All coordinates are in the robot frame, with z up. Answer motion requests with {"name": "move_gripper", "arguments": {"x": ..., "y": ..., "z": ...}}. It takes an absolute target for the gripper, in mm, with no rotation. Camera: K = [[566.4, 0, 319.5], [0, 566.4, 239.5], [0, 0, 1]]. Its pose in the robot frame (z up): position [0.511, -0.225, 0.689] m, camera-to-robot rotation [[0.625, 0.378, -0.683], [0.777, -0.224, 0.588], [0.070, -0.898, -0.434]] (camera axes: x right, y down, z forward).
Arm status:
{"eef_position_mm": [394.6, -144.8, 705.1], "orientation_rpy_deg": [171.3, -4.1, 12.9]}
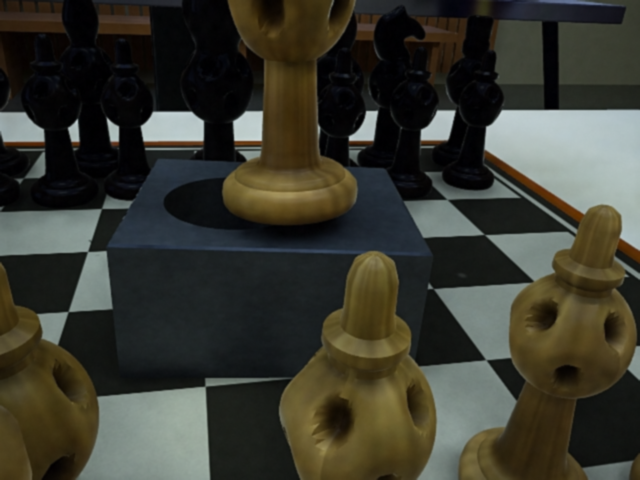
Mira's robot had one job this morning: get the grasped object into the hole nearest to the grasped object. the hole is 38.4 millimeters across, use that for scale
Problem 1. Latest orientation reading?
[171.3, -4.1, 12.9]
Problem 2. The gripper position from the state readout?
[394.6, -144.8, 705.1]
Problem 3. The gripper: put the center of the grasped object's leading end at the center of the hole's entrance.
{"name": "move_gripper", "arguments": {"x": 377.6, "y": -151.7, "z": 700.4}}
